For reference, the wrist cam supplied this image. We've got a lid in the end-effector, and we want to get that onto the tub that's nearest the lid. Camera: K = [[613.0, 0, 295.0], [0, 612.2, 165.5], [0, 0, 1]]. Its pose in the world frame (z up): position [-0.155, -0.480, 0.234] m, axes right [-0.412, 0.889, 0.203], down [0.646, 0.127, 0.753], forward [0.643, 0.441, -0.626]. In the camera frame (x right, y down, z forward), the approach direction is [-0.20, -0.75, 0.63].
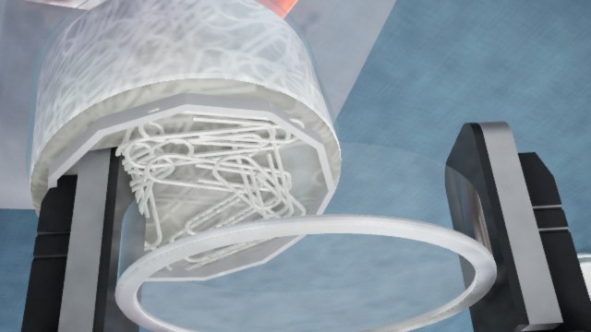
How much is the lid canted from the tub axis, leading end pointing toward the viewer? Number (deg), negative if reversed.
+9
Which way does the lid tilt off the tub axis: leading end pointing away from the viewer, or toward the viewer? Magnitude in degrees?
Toward, 9°
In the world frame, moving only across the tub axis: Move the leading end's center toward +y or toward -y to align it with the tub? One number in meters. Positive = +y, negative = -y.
-0.0141
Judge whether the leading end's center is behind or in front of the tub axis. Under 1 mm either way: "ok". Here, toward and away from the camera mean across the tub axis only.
In front
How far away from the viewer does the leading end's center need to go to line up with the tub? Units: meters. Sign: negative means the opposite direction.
+0.0039
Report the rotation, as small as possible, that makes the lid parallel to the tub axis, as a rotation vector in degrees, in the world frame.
[-3, -12, 0]
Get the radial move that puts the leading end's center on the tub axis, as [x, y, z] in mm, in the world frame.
[11.7, -14.1, 0.0]
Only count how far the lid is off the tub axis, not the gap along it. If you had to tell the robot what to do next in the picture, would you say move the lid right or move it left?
I'd say move it left.
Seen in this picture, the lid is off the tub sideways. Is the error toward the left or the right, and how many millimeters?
Toward the right, 17.9 mm
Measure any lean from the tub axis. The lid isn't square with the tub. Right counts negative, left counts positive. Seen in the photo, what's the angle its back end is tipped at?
9°
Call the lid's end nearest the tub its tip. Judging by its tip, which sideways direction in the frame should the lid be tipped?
Left
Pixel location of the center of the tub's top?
[196, 208]
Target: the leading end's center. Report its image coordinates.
[302, 235]
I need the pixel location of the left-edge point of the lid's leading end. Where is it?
[127, 246]
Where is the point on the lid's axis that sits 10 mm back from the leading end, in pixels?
[306, 290]
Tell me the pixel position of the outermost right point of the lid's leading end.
[475, 225]
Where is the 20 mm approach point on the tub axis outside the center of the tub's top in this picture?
[208, 301]
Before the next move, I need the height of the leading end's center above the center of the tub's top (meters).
0.0132 m
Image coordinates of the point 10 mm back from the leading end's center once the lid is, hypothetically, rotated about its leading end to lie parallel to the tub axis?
[315, 285]
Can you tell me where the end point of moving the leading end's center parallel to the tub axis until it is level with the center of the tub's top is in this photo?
[287, 178]
